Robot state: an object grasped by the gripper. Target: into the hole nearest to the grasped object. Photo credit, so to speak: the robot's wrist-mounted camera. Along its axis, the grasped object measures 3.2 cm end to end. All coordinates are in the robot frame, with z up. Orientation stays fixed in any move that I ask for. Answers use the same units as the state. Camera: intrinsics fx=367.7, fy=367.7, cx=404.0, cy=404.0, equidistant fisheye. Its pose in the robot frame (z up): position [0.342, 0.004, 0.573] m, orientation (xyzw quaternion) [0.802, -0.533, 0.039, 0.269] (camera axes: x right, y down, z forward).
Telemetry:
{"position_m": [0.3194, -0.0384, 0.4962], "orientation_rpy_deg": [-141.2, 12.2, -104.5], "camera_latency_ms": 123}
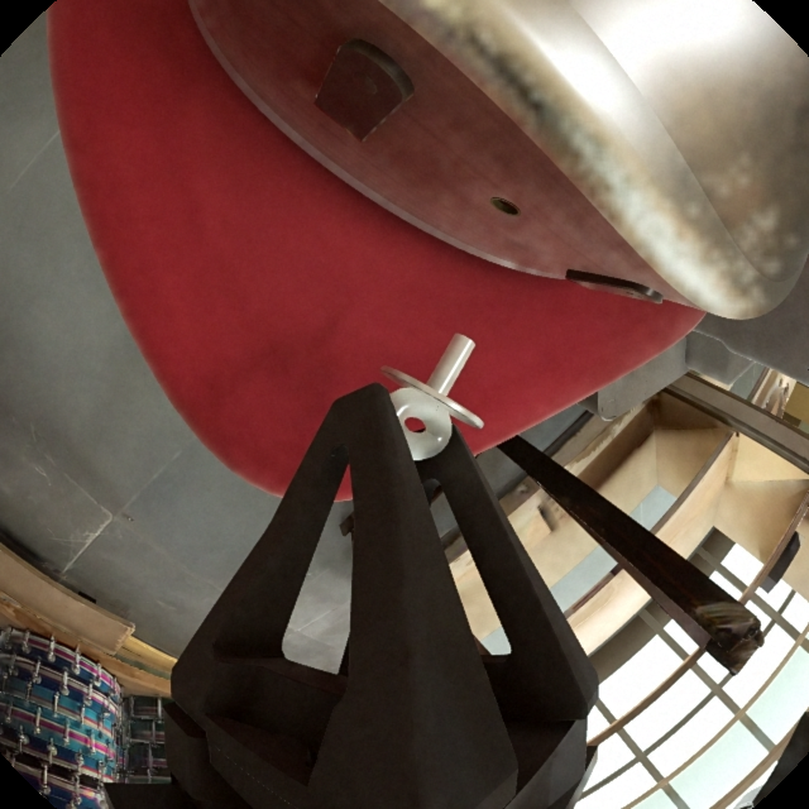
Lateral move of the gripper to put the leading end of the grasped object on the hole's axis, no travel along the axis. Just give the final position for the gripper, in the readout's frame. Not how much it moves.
[0.3194, -0.0325, 0.4960]
